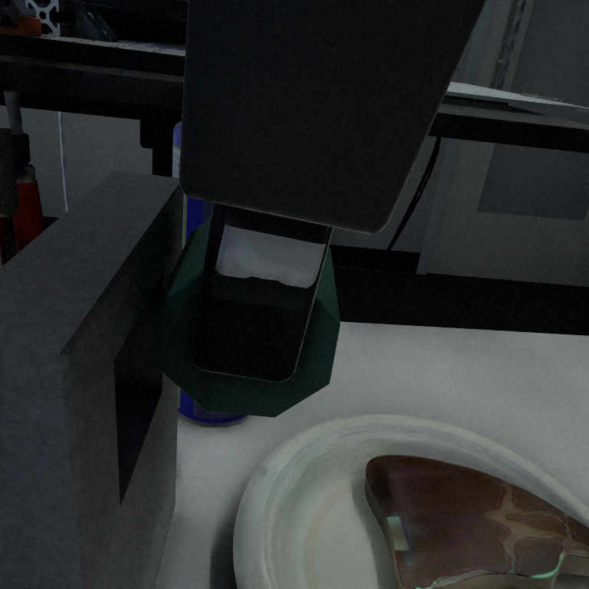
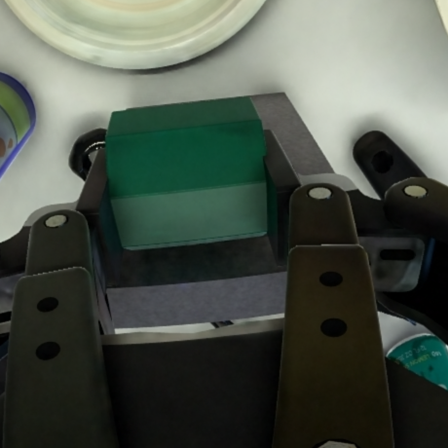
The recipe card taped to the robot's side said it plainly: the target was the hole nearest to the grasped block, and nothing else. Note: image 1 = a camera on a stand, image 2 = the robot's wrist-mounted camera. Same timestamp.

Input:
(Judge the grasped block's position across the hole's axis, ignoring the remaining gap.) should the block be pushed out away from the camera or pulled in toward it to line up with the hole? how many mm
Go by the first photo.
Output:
pulled in toward the camera, 2.3 mm

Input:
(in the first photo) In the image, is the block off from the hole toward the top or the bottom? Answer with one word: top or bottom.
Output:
top

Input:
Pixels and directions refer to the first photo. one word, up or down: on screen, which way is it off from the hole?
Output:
up
